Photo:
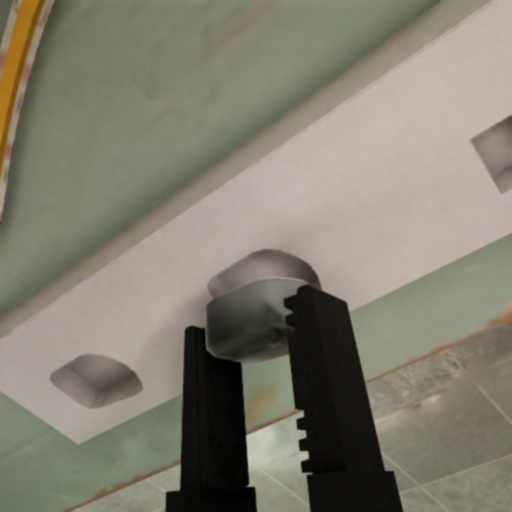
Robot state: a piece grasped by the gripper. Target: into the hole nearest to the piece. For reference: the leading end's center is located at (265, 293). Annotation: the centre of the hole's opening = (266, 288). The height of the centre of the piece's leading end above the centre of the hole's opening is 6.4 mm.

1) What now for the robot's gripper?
Tilt the piece's back end 11° left and 28° toward the camera, pivoting on its leading end. Shift the piece 3.6 mm away from the camera. Then slide it straight in.

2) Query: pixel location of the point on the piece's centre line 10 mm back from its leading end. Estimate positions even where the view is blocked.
(268, 331)

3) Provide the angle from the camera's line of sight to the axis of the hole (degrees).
39°

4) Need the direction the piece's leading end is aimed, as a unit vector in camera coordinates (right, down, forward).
[-0.08, -0.90, 0.43]

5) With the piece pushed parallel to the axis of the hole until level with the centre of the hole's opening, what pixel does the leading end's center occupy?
(266, 278)

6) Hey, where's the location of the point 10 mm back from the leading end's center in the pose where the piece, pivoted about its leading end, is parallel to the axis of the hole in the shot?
(262, 320)

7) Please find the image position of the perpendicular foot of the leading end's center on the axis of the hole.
(264, 304)
